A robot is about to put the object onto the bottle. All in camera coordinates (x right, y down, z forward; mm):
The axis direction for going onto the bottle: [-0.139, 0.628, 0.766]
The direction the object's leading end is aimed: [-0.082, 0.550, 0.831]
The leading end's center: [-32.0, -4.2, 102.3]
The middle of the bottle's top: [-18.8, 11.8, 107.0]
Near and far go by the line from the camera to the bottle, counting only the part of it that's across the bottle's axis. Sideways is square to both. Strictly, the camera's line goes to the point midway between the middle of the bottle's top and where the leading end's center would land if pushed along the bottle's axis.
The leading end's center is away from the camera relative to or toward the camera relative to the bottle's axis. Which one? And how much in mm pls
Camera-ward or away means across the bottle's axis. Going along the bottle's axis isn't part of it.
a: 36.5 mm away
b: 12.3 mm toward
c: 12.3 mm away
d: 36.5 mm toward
c
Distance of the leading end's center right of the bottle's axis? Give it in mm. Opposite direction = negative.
-12.6
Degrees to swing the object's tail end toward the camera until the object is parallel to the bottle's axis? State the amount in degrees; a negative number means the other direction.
-5
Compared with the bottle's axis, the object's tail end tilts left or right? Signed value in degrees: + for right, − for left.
-4
